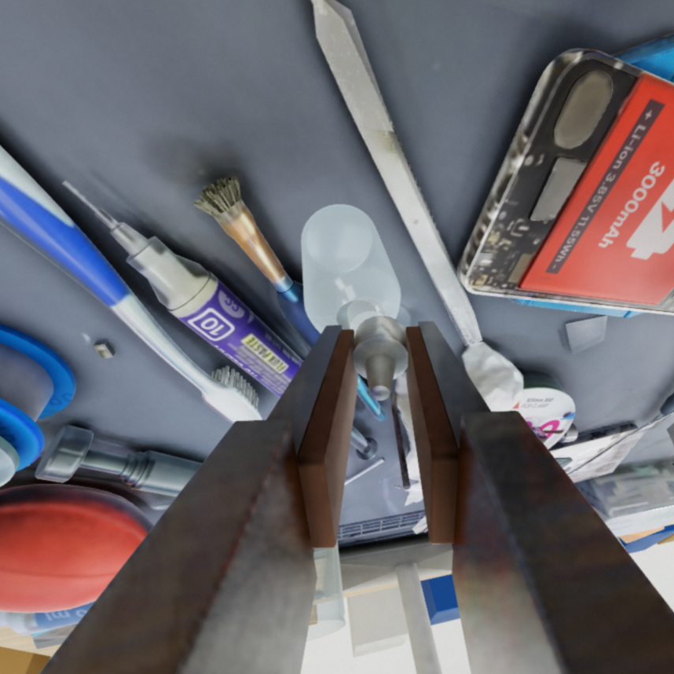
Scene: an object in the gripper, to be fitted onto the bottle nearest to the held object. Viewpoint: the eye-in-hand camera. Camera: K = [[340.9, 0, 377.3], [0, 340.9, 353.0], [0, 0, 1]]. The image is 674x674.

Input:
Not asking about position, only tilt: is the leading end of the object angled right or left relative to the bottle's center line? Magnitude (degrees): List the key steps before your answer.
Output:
Leading end at [381, 338]
30 mm back along its center line: [378, 432]
If it were straight, that would be at [413, 443]
The difference has a component of 29.8 px left
At about 5.55 px/mm, that's 29.8 / 5.55 = 5.4 mm
Its back end leans asin(5.4 / 30) = 10° that way, so its leading end points right
Final answer: 10° right

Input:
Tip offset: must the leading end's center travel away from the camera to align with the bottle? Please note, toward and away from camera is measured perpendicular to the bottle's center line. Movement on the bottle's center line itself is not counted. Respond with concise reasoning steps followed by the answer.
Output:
Leading end at [381, 338], bottle at [368, 326]
Gap along the axis ≈ 4.7 mm
Pushed straight on, it lands at [377, 326]
Its miss has a component of 2.7 px away from the camera
Scale that way ≈ 2.99 px/mm
Offset = 2.7 / 2.99 = 0.9 mm
Final answer: no

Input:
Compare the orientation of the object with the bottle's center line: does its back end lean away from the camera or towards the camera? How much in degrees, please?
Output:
10° towards

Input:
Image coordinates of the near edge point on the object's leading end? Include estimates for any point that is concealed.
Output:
[375, 316]

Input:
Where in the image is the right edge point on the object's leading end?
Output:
[406, 333]

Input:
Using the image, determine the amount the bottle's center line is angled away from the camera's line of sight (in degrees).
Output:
40

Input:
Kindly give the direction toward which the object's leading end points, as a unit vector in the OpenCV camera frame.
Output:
[0.02, -0.59, 0.81]

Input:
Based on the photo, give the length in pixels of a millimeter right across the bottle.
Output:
3.9

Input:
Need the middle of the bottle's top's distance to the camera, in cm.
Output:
8.7 cm
